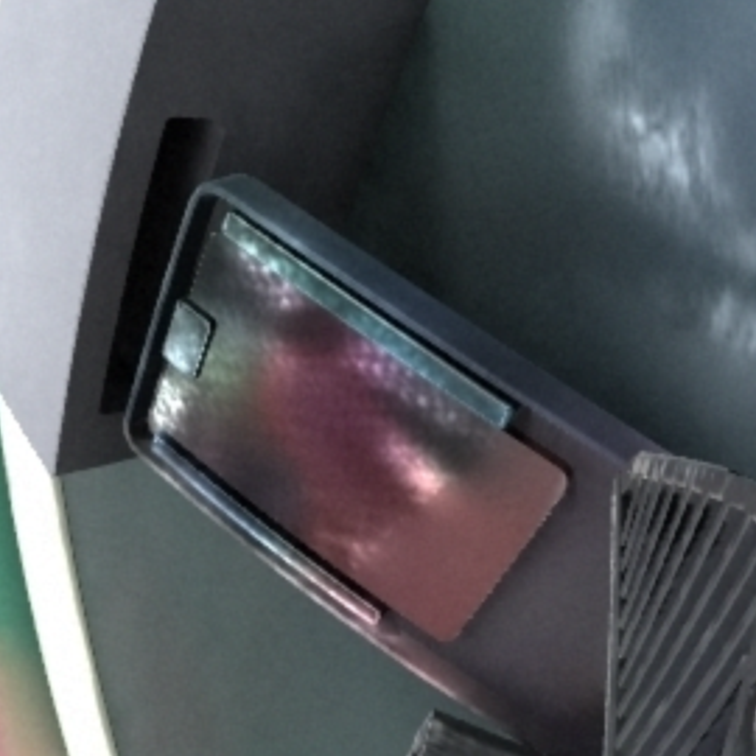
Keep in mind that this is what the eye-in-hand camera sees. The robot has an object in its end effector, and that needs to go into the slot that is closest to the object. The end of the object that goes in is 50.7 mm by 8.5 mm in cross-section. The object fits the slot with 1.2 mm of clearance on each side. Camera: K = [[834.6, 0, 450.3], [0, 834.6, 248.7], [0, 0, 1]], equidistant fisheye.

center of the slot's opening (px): (155, 277)
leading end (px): (168, 310)
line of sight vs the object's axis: 63.0°
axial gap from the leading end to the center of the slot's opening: 6.8 mm
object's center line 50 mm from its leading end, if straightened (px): (392, 539)
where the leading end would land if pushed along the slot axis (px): (147, 286)
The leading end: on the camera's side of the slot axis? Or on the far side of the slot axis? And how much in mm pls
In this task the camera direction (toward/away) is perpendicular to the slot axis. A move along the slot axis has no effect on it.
far side, 0.2 mm
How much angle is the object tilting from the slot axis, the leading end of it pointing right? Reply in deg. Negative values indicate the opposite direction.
-7.6
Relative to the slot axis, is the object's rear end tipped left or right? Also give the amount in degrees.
right, 7.6°
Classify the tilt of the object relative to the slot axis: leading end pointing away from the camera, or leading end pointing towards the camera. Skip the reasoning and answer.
towards
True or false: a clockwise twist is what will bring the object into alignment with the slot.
True
